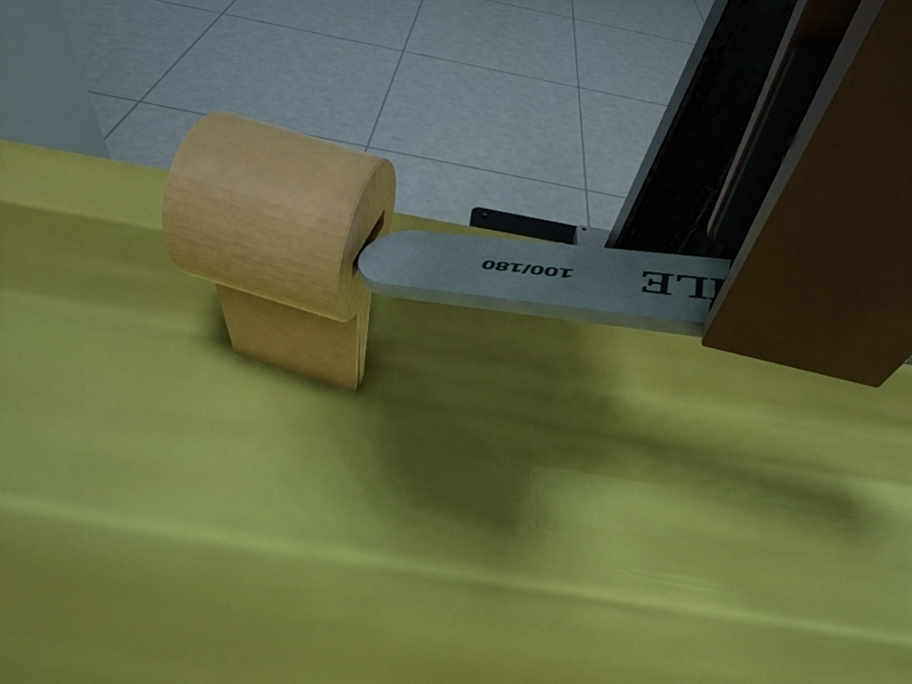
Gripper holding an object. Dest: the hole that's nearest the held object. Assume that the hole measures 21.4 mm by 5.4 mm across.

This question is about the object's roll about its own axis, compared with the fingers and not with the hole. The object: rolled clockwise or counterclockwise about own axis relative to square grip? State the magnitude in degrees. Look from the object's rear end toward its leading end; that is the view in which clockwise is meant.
clockwise, 1°

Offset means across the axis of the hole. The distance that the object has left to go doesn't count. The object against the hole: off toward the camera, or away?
toward the camera

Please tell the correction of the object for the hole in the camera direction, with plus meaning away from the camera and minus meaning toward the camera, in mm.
+11.1 mm

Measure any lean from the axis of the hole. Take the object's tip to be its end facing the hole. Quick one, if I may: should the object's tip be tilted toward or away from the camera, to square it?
Toward

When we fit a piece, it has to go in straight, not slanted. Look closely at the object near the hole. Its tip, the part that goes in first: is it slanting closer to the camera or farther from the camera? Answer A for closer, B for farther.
B

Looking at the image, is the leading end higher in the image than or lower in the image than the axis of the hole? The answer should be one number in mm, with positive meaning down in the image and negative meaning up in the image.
+3.5

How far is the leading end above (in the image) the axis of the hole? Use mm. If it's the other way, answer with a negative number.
-3.5

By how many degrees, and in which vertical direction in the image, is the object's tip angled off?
10° down

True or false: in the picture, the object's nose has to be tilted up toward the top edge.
True
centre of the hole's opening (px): (368, 243)
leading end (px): (363, 257)
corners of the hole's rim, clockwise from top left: (384, 208), (383, 225), (351, 280), (352, 262)
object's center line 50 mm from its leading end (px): (595, 283)
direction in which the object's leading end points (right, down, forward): [-0.94, -0.14, 0.30]
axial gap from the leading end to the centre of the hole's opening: 2.4 mm
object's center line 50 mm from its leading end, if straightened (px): (584, 324)
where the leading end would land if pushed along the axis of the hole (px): (352, 254)
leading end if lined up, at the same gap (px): (378, 245)
